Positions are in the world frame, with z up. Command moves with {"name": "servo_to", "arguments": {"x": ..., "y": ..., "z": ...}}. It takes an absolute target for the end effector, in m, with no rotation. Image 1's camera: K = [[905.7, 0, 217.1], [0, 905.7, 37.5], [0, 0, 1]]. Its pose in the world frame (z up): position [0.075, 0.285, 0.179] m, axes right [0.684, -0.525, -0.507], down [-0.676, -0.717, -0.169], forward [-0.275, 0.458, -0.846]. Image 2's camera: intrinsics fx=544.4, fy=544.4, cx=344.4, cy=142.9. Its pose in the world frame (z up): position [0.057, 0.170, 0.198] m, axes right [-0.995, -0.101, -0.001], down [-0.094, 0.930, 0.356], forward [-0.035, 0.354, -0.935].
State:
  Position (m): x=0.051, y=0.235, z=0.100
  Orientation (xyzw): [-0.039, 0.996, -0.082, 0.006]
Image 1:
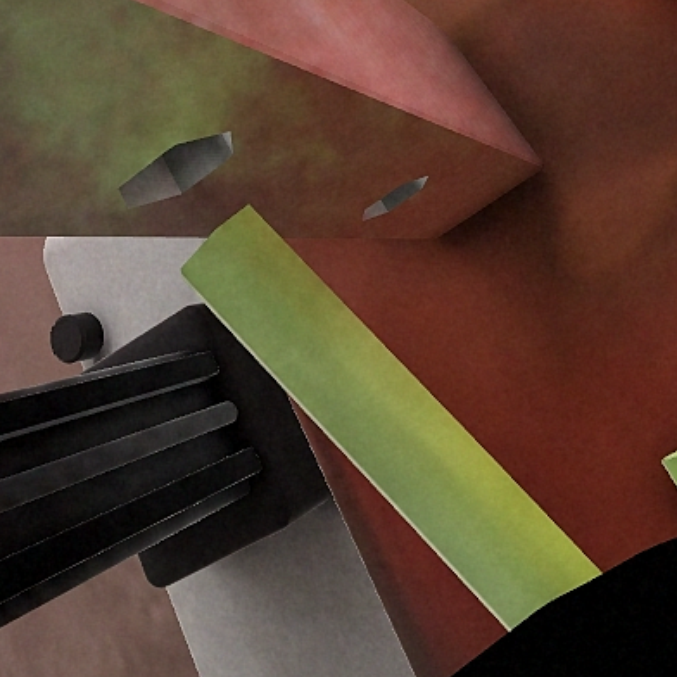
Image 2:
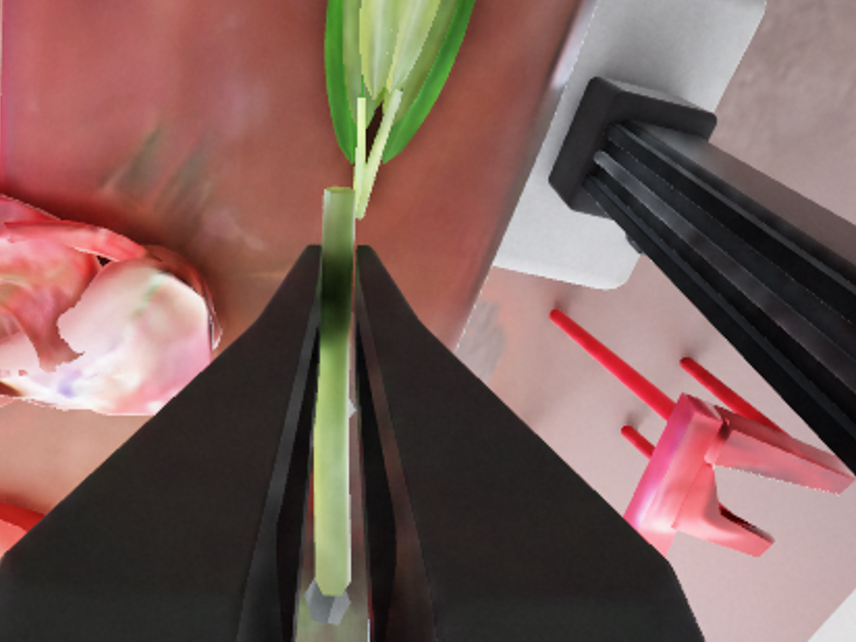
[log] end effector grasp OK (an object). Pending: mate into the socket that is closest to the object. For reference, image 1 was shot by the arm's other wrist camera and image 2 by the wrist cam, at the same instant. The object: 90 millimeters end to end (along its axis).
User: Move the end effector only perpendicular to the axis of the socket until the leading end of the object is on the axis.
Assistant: {"name": "servo_to", "arguments": {"x": 0.051, "y": 0.235, "z": 0.100}}
